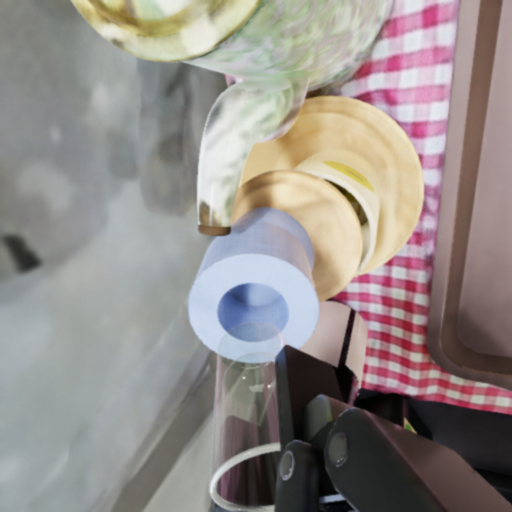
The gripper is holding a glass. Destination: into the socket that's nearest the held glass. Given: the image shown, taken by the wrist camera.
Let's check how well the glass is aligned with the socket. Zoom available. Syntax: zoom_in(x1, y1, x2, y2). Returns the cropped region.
zoom_in(120, 210, 420, 510)
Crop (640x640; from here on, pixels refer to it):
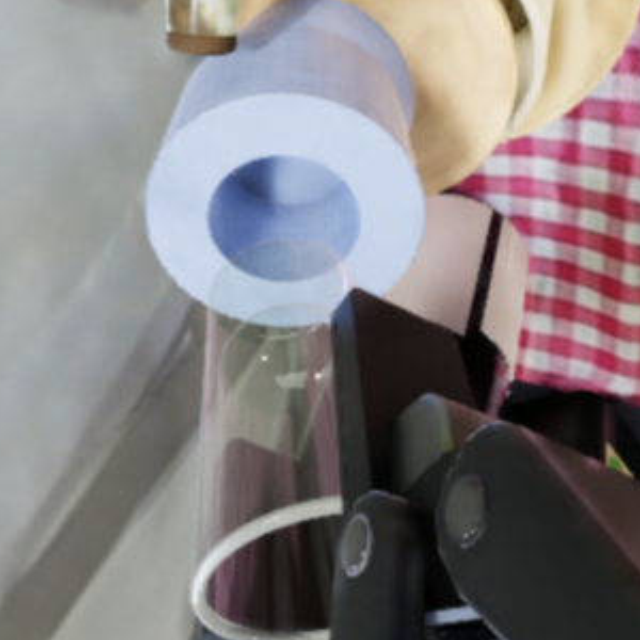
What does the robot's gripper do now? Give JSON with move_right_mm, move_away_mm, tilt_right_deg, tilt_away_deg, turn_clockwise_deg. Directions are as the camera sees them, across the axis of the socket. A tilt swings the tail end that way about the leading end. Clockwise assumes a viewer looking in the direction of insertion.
{"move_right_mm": -0.2, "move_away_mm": -2.6, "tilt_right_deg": -10, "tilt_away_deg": -5, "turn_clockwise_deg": 0}
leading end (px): (280, 288)
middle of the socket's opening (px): (283, 221)
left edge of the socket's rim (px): (207, 217)
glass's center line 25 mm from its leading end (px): (298, 392)
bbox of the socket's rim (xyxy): [207, 155, 360, 281]
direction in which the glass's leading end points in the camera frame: [-0.14, -0.51, 0.85]
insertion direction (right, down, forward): [0.03, -0.43, 0.90]
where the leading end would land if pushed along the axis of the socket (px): (284, 231)
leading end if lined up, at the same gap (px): (280, 278)
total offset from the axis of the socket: 3 mm
